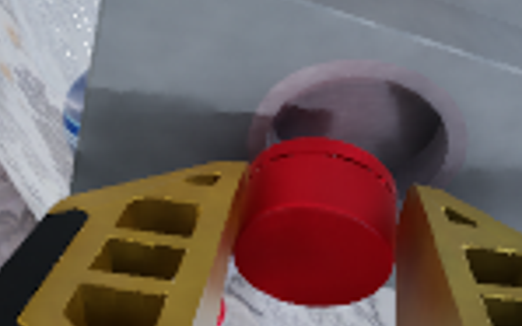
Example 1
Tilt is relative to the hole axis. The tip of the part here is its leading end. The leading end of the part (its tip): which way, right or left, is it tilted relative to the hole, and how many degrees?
Right, 3°
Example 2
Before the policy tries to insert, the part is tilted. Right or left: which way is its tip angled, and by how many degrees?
Right, 3 degrees
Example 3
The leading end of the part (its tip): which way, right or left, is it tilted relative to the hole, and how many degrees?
Right, 3°
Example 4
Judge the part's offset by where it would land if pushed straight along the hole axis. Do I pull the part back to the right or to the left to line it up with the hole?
right
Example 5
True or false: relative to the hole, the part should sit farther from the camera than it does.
False
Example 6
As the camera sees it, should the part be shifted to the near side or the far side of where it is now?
the near side
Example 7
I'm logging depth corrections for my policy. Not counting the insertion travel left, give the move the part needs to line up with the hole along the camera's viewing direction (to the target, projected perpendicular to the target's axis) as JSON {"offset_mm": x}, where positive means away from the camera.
{"offset_mm": -6.5}
